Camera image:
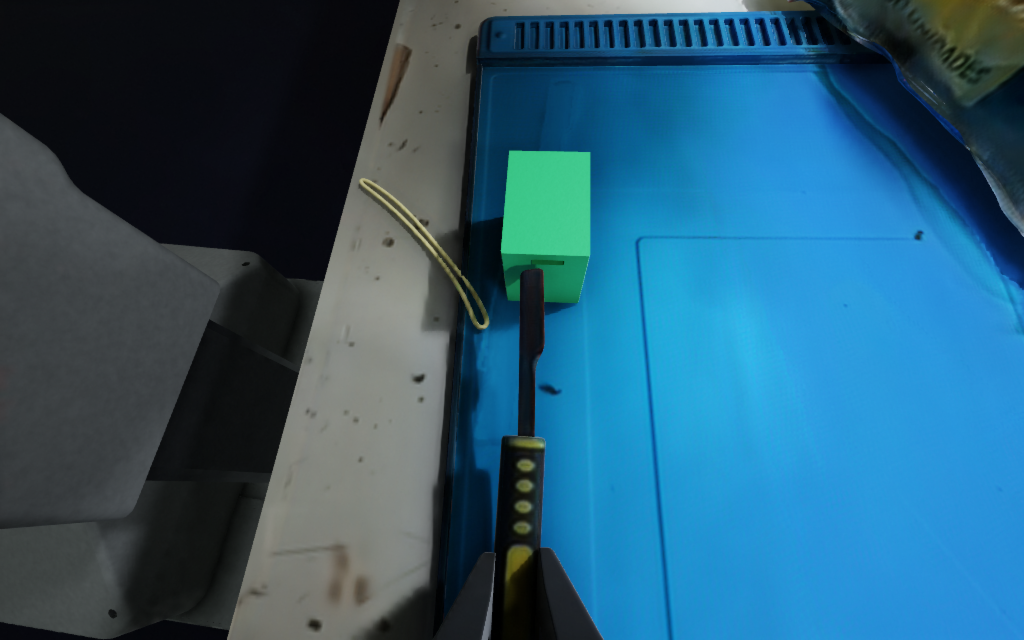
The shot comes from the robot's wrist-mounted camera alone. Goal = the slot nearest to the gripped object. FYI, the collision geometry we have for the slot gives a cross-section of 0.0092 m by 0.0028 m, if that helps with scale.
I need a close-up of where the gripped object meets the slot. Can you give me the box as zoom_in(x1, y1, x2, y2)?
zoom_in(470, 220, 610, 360)
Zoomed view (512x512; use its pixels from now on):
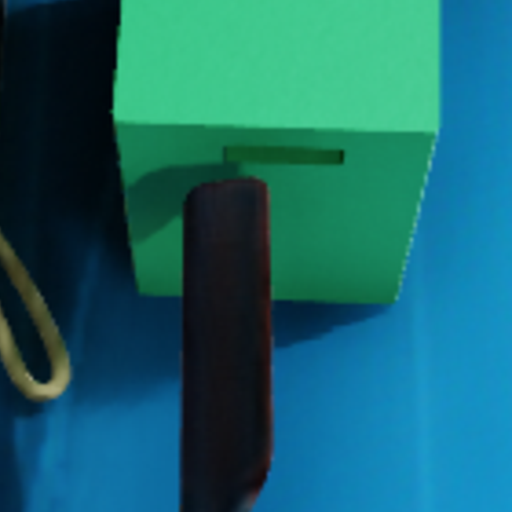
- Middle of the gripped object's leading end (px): (229, 176)
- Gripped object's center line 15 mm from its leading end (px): (219, 373)
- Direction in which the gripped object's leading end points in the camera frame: [0.06, -0.97, 0.22]
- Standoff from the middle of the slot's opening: 2 mm
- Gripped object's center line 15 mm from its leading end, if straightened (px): (219, 364)
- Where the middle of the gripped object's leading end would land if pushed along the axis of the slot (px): (231, 149)
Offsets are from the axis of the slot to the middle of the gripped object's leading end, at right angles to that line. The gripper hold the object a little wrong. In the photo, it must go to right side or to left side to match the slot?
Right side
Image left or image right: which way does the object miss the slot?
Image left
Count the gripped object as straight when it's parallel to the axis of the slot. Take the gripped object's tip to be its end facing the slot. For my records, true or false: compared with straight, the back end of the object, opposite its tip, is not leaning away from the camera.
False
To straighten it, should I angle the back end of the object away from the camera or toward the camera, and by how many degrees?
Toward the camera, 8 degrees
